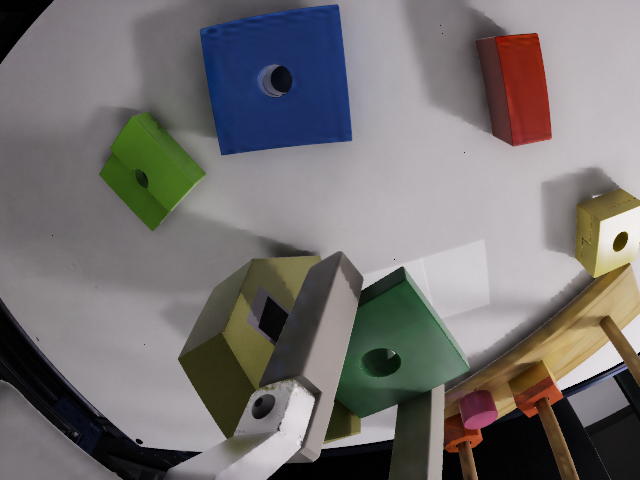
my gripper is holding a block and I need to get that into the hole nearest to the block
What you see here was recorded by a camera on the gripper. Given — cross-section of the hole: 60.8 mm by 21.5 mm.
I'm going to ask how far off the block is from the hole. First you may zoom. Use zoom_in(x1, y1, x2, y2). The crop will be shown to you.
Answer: zoom_in(200, 170, 510, 480)
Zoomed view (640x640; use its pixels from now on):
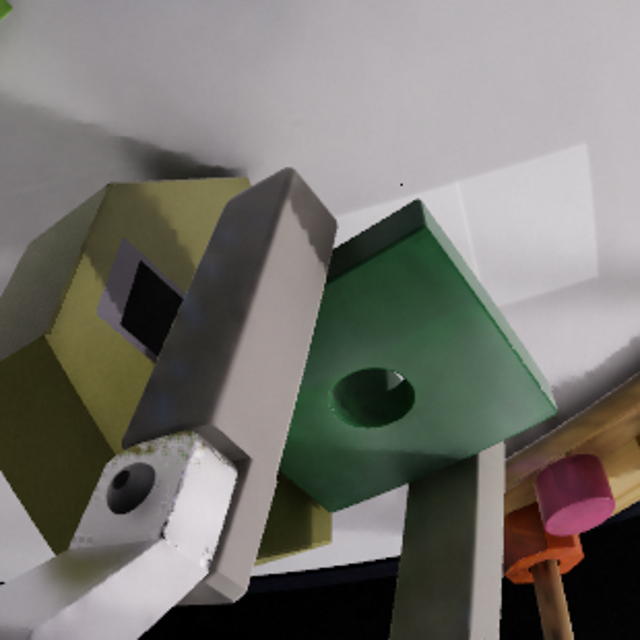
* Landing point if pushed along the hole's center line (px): [253, 421]
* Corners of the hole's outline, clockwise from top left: [140, 259], [301, 402], [300, 468], [119, 324]
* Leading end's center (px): [259, 418]
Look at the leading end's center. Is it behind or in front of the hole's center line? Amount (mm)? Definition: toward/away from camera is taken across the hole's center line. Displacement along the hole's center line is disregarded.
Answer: 2.1 mm behind
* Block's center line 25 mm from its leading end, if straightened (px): [350, 377]
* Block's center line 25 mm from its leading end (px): [350, 375]
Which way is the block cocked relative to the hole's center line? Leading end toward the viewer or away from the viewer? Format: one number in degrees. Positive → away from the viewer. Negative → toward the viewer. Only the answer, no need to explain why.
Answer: -1
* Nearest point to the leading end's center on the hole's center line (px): [229, 367]
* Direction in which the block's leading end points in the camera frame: [-0.78, 0.53, 0.33]
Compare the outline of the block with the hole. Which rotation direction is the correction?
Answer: Counterclockwise
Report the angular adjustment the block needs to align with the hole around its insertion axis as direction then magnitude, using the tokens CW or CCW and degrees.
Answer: CCW 5
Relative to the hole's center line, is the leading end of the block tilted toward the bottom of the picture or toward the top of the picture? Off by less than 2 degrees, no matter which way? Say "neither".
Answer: neither
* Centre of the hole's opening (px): [222, 370]
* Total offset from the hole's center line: 14.2 mm
